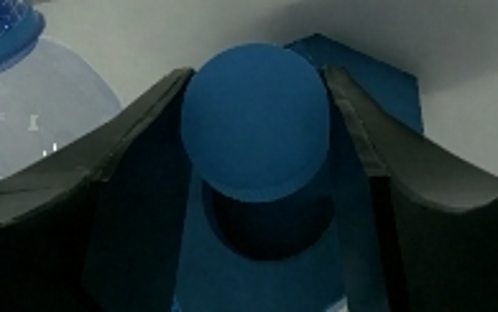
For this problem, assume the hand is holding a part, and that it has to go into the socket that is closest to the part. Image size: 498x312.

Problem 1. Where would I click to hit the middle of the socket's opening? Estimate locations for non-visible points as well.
[269, 183]
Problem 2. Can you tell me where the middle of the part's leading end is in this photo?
[259, 128]
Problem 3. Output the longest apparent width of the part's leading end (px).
146 px
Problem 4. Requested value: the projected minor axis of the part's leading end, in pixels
138 px
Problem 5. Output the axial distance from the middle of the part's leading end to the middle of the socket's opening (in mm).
22.1 mm
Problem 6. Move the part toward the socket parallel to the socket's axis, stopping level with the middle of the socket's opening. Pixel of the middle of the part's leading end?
[284, 148]
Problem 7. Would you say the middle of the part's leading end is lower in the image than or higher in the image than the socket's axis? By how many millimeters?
Higher, 8.5 mm
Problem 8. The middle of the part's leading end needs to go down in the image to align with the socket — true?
Yes
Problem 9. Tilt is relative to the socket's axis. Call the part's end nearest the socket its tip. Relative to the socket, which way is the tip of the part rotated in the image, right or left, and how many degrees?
Left, 11 degrees
